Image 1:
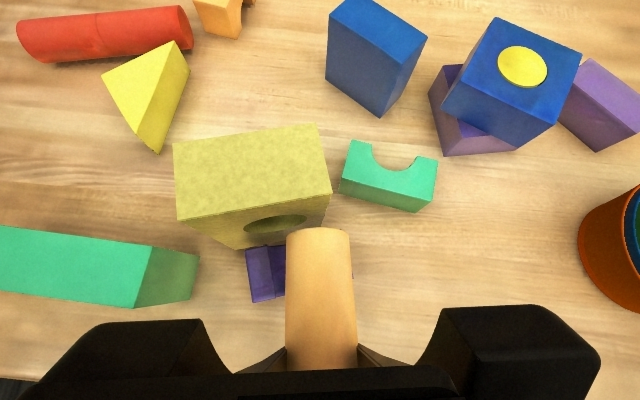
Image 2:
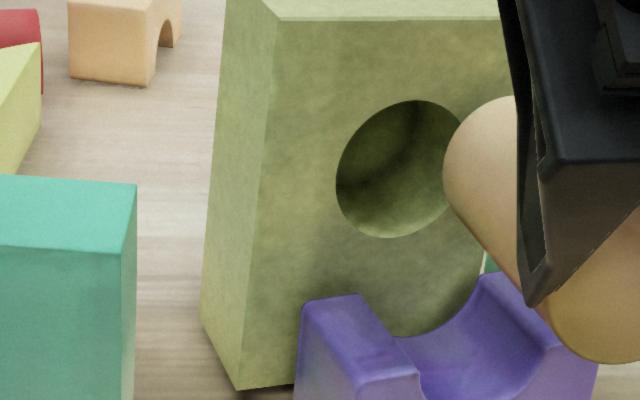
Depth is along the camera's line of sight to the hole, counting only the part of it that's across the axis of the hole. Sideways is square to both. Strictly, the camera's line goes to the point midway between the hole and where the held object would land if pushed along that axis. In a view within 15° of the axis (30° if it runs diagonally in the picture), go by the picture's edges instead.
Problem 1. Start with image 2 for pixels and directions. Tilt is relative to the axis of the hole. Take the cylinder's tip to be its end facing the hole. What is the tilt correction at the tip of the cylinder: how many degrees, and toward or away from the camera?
12.7° toward the camera
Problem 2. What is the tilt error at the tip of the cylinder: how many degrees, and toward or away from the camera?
12.7° away from the camera
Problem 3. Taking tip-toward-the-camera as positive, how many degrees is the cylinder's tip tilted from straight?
-12.7 degrees
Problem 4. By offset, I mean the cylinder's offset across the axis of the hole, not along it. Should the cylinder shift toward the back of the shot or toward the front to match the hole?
Toward the front
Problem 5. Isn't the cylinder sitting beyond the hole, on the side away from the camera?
Yes
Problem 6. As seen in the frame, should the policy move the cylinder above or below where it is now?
Below
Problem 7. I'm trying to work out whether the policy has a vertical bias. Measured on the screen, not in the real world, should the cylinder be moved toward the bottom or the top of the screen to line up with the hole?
Bottom
